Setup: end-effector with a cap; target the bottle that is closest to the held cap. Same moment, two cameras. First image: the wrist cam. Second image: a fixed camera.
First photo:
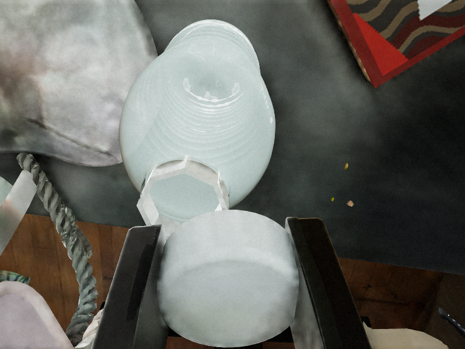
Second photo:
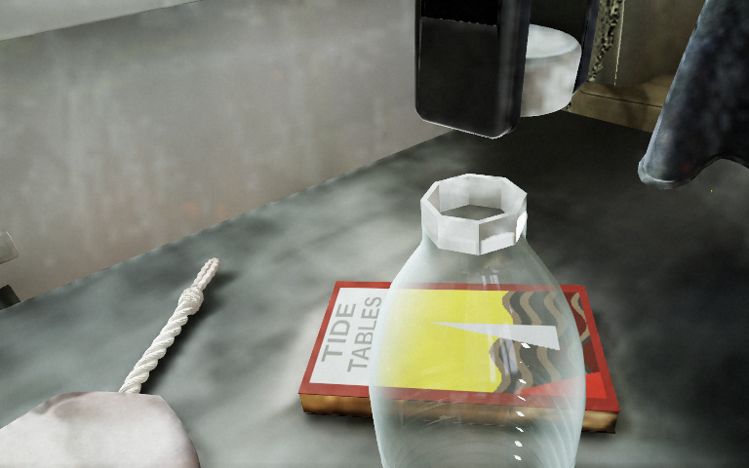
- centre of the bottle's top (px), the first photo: (183,209)
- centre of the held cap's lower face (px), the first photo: (229,261)
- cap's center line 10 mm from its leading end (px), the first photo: (230,298)
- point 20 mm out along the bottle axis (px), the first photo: (173,257)
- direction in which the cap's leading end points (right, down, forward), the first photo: [-0.03, -0.56, 0.83]
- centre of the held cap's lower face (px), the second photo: (503,91)
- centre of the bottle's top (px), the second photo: (473,196)
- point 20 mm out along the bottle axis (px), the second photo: (473,114)
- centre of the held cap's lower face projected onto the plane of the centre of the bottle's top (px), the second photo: (500,176)
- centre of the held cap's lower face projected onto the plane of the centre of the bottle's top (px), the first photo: (228,208)
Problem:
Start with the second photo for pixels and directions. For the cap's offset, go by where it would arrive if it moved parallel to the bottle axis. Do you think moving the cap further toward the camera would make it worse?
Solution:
No
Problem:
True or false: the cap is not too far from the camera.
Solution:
False
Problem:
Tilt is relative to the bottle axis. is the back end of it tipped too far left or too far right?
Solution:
right
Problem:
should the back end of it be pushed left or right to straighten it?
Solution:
left
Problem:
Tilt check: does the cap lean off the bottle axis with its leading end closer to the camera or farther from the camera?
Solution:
farther
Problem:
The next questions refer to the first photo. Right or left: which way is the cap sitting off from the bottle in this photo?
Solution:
right
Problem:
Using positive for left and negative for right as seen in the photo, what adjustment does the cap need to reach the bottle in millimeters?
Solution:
+12.3 mm
